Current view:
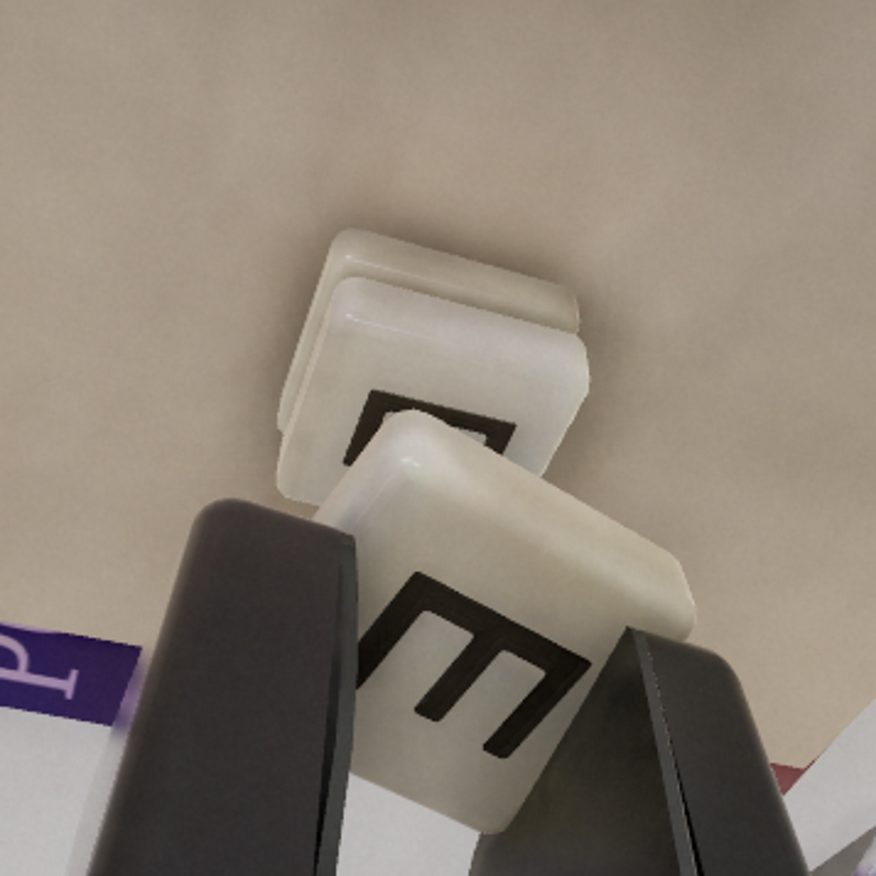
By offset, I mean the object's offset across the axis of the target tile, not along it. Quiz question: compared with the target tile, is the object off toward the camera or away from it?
Toward it
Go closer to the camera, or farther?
Farther.
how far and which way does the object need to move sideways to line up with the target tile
1.6 mm left
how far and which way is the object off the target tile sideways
1.6 mm right
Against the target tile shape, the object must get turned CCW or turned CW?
CCW
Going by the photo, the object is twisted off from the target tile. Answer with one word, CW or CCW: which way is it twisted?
CW
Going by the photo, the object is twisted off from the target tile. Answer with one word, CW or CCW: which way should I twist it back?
CCW
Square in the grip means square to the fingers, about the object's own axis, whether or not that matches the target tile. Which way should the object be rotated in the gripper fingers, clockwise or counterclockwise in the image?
Counterclockwise
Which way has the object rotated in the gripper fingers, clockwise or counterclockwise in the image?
Clockwise
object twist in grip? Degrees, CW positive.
+12°
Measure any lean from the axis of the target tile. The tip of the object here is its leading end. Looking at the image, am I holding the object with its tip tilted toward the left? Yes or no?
Yes
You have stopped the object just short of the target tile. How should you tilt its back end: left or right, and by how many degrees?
Left, 2°
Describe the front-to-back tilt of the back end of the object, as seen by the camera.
Leaning toward the camera
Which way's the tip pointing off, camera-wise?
Away from the camera.
